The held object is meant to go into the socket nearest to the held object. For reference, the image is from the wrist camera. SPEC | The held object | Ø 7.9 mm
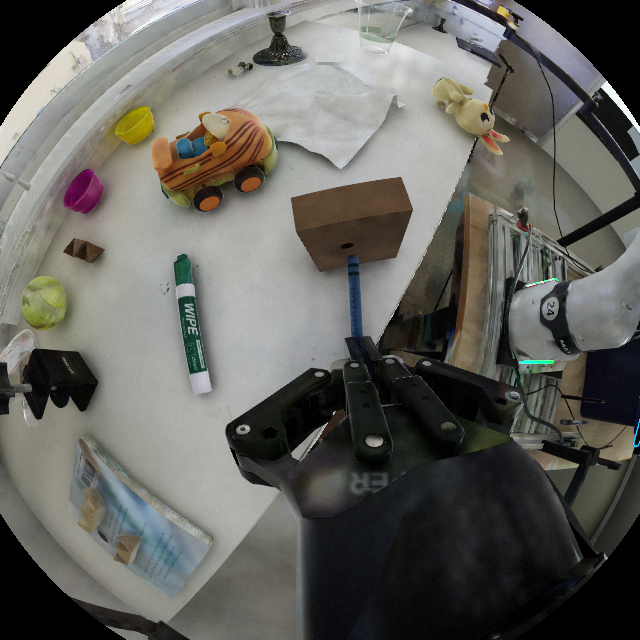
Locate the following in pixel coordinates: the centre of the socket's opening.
(347, 245)
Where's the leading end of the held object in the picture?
(352, 255)
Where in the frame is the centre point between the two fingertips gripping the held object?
(356, 350)
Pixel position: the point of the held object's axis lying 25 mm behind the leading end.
(354, 291)
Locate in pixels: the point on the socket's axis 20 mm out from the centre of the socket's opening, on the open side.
(353, 273)
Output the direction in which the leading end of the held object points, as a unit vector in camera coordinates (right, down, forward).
[-0.04, -1.00, 0.04]
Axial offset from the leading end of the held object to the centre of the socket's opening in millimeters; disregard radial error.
5.0 mm
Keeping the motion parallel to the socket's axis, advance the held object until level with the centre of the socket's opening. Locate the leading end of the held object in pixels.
(351, 249)
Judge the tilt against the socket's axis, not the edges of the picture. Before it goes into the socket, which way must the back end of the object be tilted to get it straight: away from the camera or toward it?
The back end must be tilted 3° toward the camera.
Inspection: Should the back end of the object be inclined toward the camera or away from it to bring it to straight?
The back end should be inclined 3° toward the camera.
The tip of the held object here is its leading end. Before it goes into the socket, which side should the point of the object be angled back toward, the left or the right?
It should be angled back toward the left.
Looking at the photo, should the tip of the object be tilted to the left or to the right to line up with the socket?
To the left.
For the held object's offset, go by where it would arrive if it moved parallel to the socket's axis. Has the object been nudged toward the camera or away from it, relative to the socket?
Away from it
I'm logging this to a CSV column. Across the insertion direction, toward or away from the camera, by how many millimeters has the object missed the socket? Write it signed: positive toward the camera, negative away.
-7.8
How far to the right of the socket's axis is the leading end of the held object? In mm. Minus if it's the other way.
+2.1
